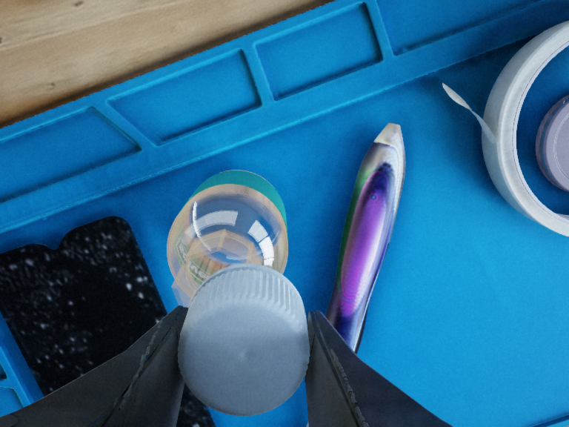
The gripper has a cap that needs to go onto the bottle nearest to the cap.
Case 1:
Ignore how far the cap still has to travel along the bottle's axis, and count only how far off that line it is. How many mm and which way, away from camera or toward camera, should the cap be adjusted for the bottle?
2 mm toward the camera.
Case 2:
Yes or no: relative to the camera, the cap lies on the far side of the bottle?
Yes
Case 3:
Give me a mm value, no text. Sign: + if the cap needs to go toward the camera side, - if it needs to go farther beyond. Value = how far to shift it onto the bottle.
2
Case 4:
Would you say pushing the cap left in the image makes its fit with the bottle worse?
No
